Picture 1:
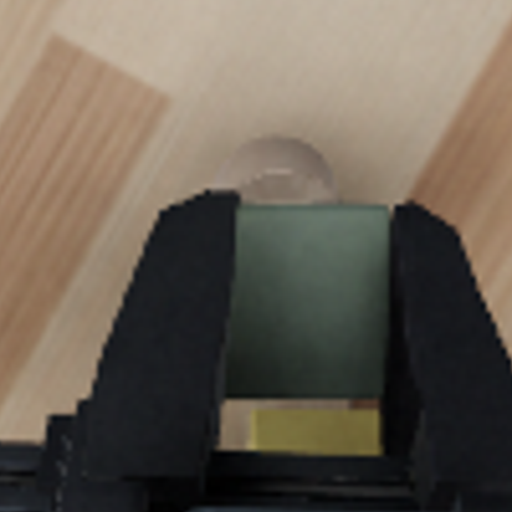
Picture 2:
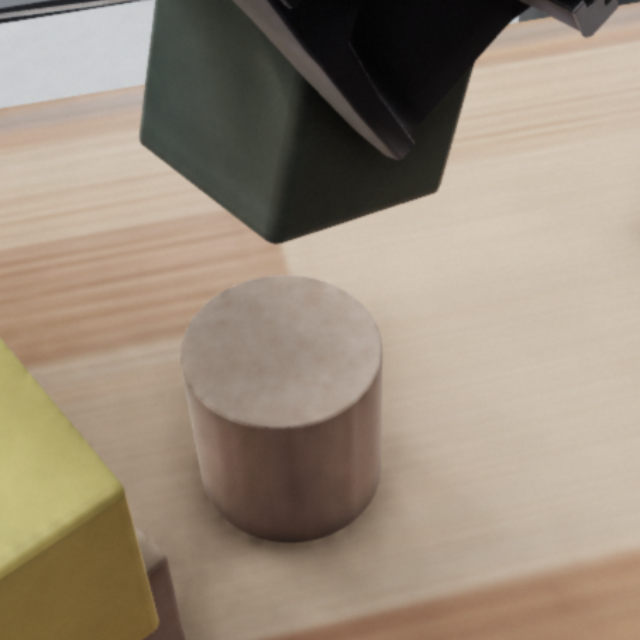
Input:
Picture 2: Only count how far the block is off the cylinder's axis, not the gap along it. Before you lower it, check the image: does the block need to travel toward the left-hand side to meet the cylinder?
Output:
Yes
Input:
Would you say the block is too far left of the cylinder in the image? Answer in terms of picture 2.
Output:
No
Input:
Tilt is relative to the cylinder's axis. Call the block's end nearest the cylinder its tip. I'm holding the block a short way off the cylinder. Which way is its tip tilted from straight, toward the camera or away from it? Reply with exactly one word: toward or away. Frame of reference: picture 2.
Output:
toward
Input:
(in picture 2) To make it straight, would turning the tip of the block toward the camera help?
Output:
No
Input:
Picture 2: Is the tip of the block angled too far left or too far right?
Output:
Too far left
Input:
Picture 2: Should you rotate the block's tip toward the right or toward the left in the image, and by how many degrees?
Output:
Toward the right, 12°
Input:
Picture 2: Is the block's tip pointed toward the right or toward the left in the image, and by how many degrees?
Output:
Toward the left, 12°
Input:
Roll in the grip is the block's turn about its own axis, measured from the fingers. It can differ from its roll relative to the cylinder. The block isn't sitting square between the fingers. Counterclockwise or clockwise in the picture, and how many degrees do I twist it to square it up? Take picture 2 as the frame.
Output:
Clockwise, 2°
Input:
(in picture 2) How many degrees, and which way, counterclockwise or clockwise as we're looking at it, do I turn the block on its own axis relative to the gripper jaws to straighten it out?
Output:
2 degrees clockwise
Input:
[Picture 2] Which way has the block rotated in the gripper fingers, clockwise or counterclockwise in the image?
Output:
Counterclockwise
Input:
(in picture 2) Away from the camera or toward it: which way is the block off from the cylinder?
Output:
away
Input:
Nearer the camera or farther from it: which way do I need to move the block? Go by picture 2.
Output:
Nearer the camera.
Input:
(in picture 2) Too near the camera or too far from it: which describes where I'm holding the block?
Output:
Too far from it.
